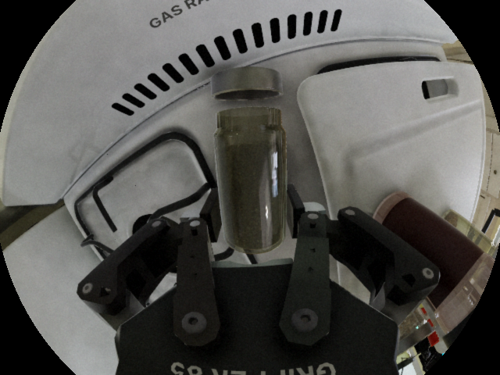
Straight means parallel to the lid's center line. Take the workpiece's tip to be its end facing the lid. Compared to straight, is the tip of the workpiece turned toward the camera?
No
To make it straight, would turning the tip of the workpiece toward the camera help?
Yes
